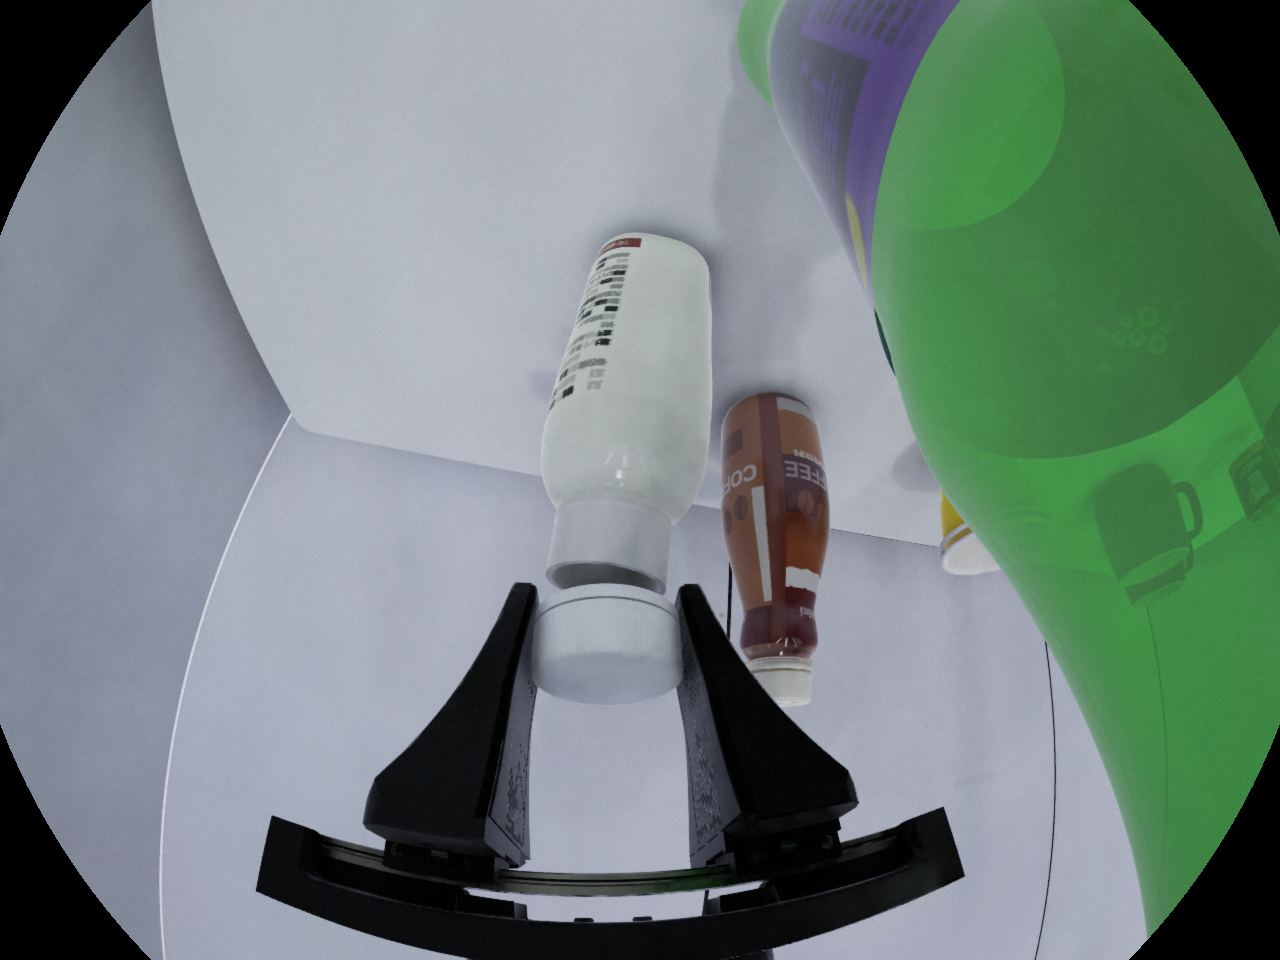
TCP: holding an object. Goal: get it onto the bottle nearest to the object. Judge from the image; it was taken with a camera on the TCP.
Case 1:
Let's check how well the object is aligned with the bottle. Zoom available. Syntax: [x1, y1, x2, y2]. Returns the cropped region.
[510, 510, 730, 730]
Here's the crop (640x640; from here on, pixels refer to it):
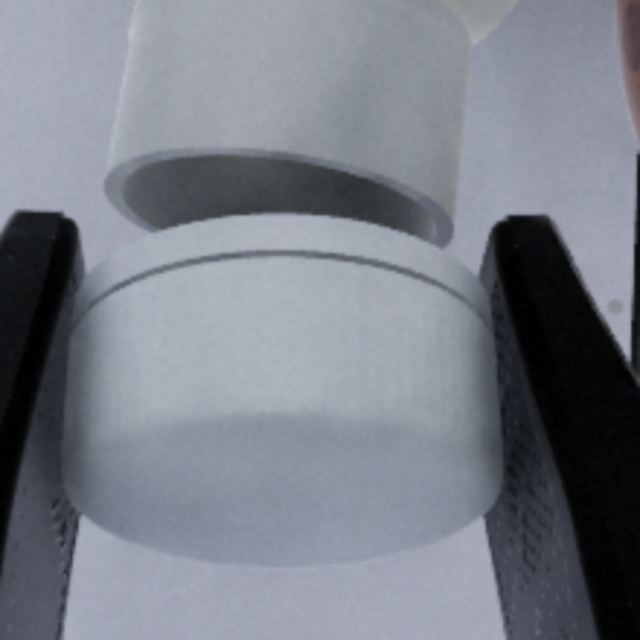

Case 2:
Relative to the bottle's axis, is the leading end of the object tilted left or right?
Left

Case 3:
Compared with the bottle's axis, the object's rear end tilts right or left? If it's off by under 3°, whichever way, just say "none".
Right

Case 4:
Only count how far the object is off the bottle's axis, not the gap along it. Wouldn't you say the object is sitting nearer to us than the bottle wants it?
No

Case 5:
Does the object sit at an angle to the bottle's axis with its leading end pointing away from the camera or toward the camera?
Away

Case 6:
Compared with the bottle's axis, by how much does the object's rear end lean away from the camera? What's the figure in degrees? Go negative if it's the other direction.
-15

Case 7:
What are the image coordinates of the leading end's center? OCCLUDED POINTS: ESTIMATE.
(281, 330)

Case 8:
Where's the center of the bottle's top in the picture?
(277, 216)

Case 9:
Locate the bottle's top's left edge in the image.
(102, 190)

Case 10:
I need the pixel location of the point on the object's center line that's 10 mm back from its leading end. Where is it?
(282, 426)

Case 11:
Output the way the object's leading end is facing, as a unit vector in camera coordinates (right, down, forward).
[-0.04, -0.69, 0.73]

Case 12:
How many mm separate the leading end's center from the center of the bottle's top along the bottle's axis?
10.6 mm

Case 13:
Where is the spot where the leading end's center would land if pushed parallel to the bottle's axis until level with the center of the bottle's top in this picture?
(295, 224)

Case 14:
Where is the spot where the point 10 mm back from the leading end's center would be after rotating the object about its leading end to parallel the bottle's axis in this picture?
(268, 434)
